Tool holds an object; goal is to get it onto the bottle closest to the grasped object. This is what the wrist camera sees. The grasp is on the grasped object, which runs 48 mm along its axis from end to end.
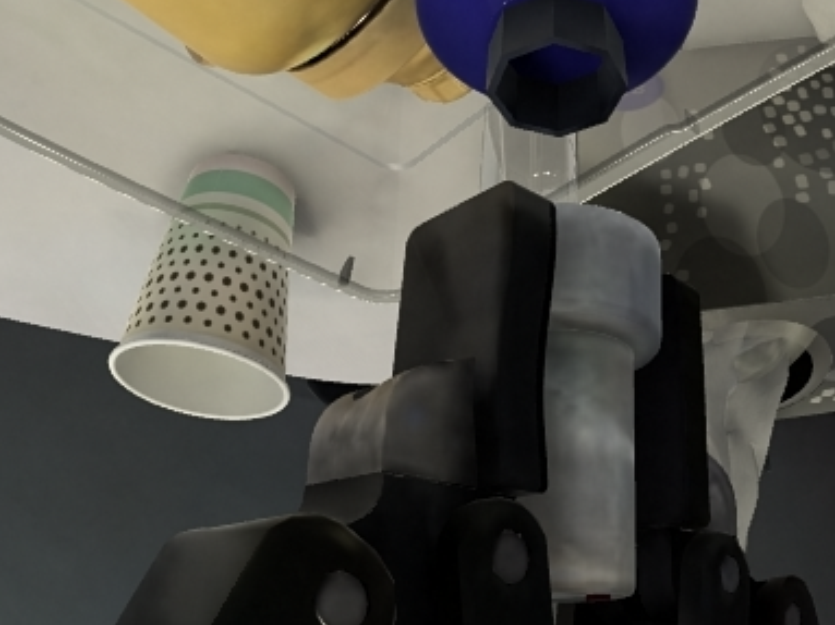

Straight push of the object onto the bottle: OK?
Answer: Not yet. Swing the object's rear end 4° to the near side, pivoting on its leading end. Move the object 5 mm to the near side. Then push it straight on.
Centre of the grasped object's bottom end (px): (562, 255)
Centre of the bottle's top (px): (556, 90)
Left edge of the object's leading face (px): (465, 257)
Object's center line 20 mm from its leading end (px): (564, 387)
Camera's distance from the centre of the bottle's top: 12.5 cm
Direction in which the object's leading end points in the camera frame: [-0.03, -0.90, 0.44]
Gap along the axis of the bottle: 29 mm
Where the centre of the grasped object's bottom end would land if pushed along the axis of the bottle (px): (558, 111)
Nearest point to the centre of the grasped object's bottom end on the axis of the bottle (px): (560, 235)
